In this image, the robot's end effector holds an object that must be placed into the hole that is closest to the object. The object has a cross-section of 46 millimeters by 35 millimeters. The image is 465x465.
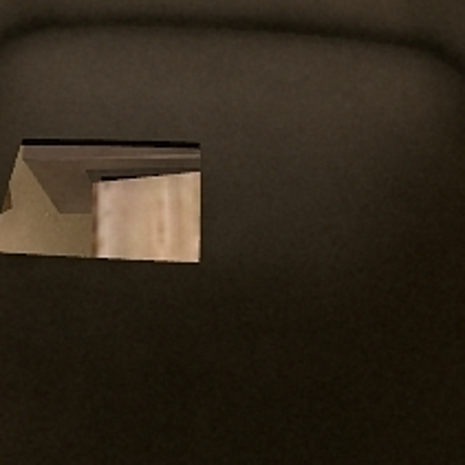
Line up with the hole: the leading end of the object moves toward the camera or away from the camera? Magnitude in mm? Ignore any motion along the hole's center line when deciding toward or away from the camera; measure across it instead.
3.0 mm away

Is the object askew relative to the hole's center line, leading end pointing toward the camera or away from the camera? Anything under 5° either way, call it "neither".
neither

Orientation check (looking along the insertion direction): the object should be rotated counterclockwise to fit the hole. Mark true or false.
False

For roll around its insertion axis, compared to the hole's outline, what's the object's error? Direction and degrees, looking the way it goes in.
Counterclockwise 12°

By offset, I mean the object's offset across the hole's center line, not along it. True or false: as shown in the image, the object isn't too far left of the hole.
True

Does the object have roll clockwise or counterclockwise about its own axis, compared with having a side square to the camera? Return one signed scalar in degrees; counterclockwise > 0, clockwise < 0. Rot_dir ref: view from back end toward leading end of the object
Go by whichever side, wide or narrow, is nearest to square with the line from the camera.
+9

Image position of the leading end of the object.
(177, 193)

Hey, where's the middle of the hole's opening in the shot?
(167, 189)

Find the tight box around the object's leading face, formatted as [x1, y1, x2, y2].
[92, 167, 249, 214]

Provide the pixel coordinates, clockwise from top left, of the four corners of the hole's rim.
(85, 169), (249, 167), (232, 205), (100, 207)

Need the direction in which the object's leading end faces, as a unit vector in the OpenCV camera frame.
[-0.01, -0.96, 0.28]

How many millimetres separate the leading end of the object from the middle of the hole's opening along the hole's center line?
2.7 mm

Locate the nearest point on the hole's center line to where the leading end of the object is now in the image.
(167, 197)

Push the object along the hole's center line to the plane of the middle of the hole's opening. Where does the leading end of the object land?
(177, 186)
